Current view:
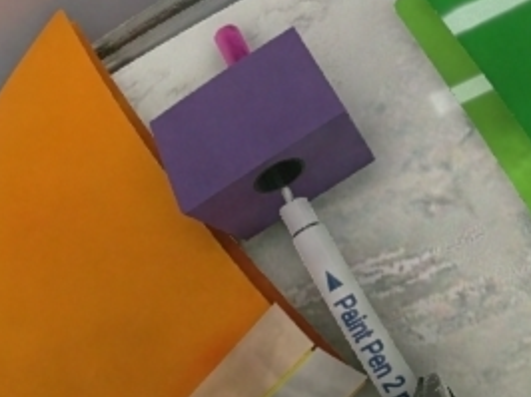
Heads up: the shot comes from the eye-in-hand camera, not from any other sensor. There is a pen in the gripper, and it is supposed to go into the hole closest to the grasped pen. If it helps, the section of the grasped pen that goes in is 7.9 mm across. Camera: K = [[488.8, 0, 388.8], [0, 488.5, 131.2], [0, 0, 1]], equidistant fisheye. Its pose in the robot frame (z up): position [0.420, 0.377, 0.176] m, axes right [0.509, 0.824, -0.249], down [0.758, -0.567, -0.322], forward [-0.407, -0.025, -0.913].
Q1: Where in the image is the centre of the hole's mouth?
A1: [279, 176]

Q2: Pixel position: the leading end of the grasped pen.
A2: [283, 187]

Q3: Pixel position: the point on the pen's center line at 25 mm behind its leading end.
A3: [328, 269]

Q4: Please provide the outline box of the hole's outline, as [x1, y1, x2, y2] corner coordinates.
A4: [256, 160, 302, 190]

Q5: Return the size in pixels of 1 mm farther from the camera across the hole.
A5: 1.6

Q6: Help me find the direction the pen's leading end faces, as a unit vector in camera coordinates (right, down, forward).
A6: [-0.51, -0.79, 0.34]

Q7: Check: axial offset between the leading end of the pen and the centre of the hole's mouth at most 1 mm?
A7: No

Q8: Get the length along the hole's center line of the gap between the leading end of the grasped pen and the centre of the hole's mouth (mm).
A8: 3.6

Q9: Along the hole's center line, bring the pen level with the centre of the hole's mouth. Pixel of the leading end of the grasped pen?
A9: [278, 176]

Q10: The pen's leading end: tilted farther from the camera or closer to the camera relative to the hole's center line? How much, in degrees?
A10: 5 deg closer

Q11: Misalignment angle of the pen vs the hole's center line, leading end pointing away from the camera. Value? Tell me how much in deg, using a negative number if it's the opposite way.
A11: -5

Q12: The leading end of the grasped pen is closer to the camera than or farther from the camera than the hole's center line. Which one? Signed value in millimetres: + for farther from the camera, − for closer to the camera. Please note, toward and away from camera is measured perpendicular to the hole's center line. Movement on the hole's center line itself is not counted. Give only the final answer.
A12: -0.1

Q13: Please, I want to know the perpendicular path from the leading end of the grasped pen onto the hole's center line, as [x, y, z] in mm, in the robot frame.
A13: [0.0, 0.5, -0.3]

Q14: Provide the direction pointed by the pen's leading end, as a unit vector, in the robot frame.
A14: [-1.00, 0.02, 0.08]
